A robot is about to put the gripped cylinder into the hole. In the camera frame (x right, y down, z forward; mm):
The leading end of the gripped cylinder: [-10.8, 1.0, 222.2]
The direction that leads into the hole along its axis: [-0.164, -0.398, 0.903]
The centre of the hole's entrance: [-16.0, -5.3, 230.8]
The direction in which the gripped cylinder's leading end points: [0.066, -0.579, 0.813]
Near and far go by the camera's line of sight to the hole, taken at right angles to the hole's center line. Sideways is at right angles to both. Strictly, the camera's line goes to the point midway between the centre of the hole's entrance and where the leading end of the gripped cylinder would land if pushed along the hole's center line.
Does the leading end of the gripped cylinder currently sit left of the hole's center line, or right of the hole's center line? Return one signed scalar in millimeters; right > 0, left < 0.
2.8
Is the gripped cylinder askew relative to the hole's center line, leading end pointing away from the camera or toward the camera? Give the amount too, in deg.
toward, 8.7°
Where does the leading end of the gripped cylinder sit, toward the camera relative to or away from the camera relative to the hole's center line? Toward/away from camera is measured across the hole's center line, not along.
away
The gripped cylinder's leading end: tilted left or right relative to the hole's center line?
right
